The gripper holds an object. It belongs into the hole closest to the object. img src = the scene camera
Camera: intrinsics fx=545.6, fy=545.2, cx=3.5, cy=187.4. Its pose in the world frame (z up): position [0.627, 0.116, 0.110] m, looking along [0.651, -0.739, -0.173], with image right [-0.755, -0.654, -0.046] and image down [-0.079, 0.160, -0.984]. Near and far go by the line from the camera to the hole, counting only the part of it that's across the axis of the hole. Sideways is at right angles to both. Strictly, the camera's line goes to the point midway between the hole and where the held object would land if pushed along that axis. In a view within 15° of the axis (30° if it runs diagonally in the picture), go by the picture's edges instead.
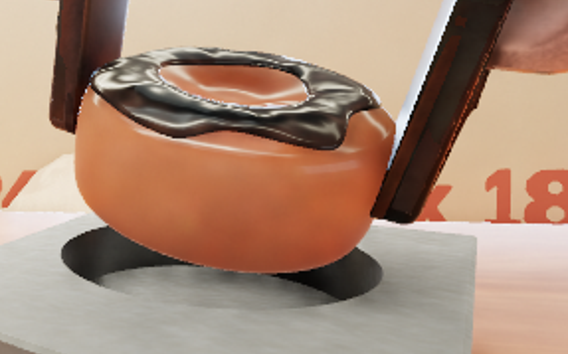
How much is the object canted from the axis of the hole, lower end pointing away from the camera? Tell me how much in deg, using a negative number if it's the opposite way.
17
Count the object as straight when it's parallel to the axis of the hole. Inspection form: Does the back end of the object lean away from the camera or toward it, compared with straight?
The back end leans 17° toward the camera.
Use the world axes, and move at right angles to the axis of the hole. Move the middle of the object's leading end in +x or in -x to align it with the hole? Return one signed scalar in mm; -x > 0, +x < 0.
0
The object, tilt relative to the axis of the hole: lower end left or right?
left
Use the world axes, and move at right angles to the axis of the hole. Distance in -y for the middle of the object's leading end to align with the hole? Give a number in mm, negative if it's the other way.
0
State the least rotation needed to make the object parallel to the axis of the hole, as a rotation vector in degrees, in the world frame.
[12, 16, 0]
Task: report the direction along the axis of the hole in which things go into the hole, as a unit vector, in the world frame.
[0.00, 0.00, -1.00]
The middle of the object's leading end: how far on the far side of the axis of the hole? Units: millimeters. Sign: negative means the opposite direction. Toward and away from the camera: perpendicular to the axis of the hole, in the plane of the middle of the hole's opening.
0
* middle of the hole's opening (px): (206, 252)
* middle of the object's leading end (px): (208, 194)
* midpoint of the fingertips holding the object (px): (211, 174)
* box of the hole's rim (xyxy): [61, 218, 381, 309]
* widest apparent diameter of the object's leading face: 288 px
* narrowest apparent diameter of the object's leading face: 126 px
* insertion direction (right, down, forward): [0.05, 0.98, 0.17]
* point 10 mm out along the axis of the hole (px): (207, 208)
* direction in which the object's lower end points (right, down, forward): [-0.03, 0.87, 0.49]
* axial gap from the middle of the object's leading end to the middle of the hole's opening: 13 mm
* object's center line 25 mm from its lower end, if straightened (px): (210, 78)
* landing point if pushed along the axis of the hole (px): (206, 252)
